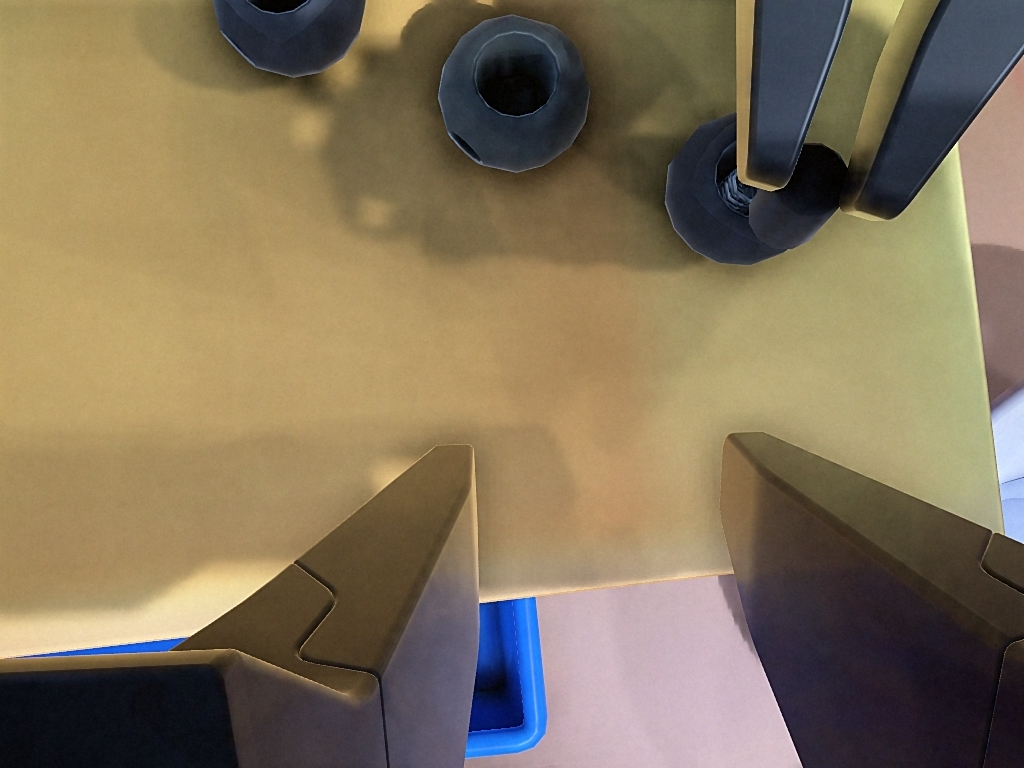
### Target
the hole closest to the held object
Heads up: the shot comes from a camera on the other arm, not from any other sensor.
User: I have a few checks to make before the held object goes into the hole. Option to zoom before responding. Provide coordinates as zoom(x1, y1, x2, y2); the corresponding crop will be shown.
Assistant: zoom(590, 20, 920, 350)
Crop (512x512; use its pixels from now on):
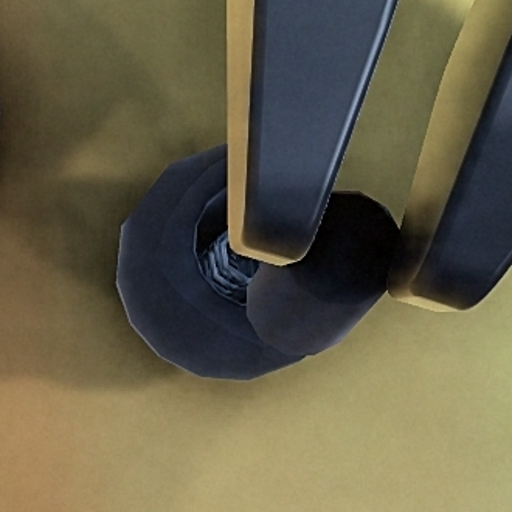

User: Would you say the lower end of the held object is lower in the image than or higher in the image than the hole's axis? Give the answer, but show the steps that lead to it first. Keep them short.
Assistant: Leading end at (298,305), hole at (258,242)
Gap along the axis ≈ 2.7 mm
Pushed straight in, it lands at (287,312)
Its miss has a component of 70.1 px toward the bottom of the picture
Scale that way ≈ 13.73 px/mm
Offset = 70.1 / 13.73 = 5.1 mm
Answer: lower

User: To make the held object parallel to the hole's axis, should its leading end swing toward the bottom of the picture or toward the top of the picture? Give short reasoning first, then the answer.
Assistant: Leading end at (298,305)
10 mm back along its center line: (333,258)
If it were straight, that would be at (344,276)
The difference has a component of 18.1 px toward the top of the picture
At about 15.43 px/mm, that's 18.1 / 15.43 = 1.2 mm
Its tail end leans asin(1.2 / 10) = 7° that way, so its leading end points toward the bottom of the picture
Answer: up

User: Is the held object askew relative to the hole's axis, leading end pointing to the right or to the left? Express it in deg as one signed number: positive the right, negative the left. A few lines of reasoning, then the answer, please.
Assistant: Leading end at (298,305)
10 mm back along its center line: (333,258)
If it were straight, that would be at (344,276)
The difference has a component of 10.2 px to the left
At about 15.34 px/mm, that's 10.2 / 15.34 = 0.7 mm
Its tail end leans asin(0.7 / 10) = 4° that way, so its leading end points to the right
Answer: 4
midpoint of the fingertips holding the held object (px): (353,282)
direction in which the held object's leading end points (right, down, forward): [0.03, 0.14, 0.99]
